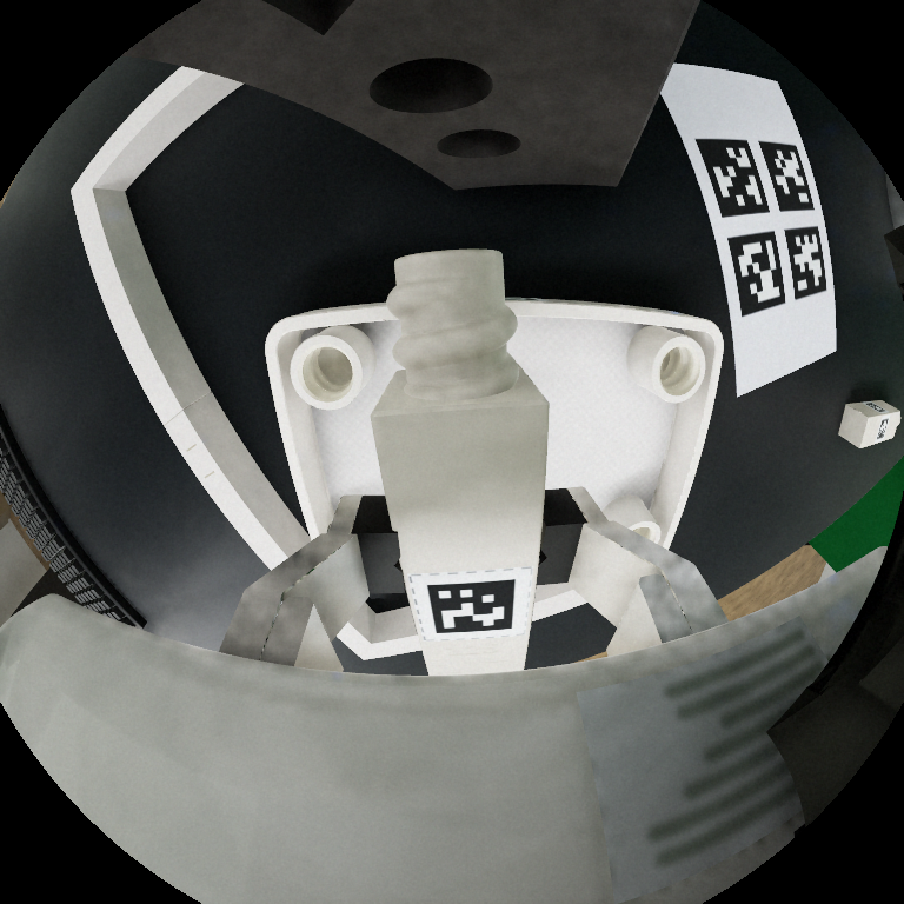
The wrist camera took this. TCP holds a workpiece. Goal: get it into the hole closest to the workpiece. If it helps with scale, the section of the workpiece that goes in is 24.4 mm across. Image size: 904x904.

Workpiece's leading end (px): (448, 254)
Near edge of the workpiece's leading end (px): (448, 249)
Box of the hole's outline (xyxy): [369, 58, 492, 113]
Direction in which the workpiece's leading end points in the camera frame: [-0.07, -0.89, -0.45]
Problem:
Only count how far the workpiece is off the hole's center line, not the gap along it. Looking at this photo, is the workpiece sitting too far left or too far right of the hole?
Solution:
It's sitting too far right.
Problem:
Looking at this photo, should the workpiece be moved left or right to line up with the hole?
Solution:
It should be moved left.
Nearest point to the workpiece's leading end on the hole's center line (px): (441, 257)
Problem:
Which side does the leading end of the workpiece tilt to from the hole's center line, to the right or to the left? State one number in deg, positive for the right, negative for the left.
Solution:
-1
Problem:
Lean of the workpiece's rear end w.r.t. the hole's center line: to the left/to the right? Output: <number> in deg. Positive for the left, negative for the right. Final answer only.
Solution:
-1
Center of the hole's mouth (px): (431, 88)
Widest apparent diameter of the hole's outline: 124 px
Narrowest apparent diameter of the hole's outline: 55 px
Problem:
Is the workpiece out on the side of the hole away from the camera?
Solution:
No
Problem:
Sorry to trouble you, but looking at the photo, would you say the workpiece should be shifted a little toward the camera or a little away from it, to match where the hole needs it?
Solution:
away
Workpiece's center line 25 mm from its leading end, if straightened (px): (455, 381)
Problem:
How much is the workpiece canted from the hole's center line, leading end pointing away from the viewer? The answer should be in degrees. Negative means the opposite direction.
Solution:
0
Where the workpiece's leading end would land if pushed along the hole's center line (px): (436, 76)
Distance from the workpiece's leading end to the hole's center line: 5.3 mm
